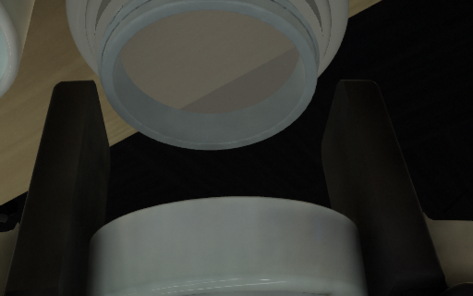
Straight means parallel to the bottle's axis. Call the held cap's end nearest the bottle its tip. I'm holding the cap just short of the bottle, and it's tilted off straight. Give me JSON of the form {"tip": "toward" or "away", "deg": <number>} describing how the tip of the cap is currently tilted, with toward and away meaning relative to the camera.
{"tip": "toward", "deg": 8.0}
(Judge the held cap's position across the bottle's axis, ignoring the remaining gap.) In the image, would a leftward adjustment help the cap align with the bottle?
Yes
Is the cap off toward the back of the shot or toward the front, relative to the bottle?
Toward the back
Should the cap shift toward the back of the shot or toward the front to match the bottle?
Toward the front
